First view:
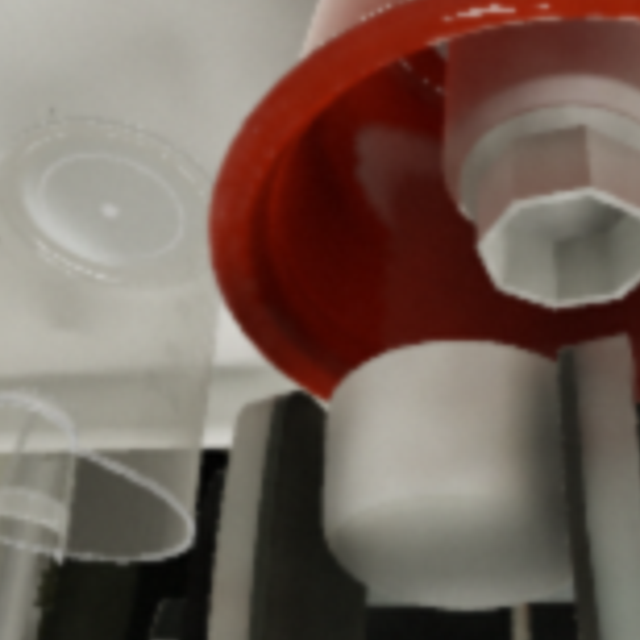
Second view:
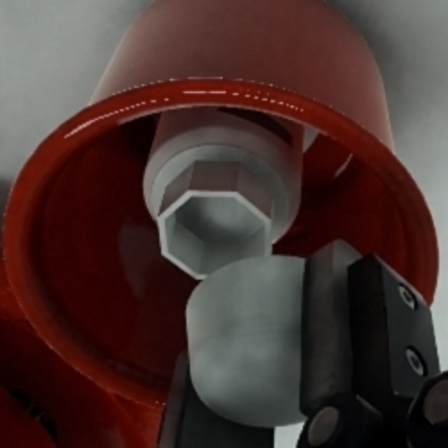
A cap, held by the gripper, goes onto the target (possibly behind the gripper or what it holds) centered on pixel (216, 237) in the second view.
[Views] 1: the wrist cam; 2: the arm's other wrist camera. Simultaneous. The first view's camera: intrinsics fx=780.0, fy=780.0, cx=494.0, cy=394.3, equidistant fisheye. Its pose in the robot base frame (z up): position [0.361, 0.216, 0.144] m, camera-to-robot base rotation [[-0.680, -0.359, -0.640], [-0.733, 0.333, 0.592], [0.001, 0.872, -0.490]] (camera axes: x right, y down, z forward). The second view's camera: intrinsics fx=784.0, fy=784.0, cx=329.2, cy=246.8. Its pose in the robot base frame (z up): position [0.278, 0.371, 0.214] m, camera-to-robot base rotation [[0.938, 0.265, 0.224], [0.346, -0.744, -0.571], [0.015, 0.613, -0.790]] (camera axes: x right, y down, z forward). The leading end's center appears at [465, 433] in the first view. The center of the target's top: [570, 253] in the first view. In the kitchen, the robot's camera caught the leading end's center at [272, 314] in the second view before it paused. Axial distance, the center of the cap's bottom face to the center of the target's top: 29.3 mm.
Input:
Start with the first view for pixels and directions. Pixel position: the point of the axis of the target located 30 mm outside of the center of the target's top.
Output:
[583, 449]
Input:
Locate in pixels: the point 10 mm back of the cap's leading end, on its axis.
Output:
[462, 509]
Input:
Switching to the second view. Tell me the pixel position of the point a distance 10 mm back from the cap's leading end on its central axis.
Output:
[274, 357]
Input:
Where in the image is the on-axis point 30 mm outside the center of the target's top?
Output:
[201, 331]
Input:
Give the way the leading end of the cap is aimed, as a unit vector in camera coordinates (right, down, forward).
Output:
[-0.09, -0.70, 0.70]
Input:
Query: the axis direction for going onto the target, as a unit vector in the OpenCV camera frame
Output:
[-0.02, -0.61, 0.79]
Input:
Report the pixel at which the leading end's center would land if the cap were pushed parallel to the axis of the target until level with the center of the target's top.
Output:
[277, 223]
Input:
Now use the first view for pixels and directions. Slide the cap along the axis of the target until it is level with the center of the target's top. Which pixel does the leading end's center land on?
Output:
[469, 238]
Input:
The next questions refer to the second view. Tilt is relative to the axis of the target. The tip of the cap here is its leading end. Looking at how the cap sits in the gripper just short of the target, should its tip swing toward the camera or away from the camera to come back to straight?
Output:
Its tip should swing 6° away from the camera.
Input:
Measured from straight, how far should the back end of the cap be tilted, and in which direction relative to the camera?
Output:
6°, toward the camera
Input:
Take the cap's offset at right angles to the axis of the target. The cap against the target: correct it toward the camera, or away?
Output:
away
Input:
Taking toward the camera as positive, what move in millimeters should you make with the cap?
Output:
-5.6 mm
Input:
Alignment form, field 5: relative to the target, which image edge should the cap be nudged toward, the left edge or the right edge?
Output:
Left edge
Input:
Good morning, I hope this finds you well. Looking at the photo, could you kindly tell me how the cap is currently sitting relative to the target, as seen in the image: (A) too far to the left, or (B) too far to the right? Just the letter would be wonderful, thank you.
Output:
B
